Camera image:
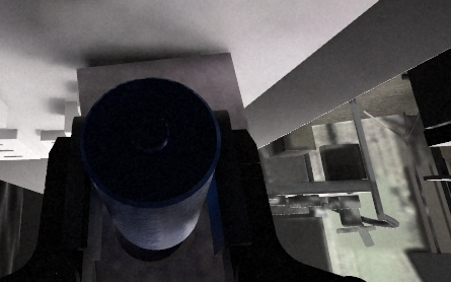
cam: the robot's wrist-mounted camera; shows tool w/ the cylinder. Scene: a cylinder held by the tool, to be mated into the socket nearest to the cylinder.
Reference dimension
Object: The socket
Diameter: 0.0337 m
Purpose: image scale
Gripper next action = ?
Swing the cylinder's rear end 7° right and 12° down in the image, pivoting on its leading end. Move the cylinder 1 mm right and 6 mm down in the image. Then guide it straight in.
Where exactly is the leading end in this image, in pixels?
(155, 201)
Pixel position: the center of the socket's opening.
(154, 219)
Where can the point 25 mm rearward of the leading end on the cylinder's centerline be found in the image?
(153, 180)
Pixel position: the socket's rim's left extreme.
(112, 219)
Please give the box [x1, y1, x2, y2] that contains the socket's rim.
[112, 176, 196, 266]
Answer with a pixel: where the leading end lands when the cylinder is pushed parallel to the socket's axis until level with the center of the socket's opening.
(151, 203)
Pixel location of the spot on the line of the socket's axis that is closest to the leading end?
(159, 220)
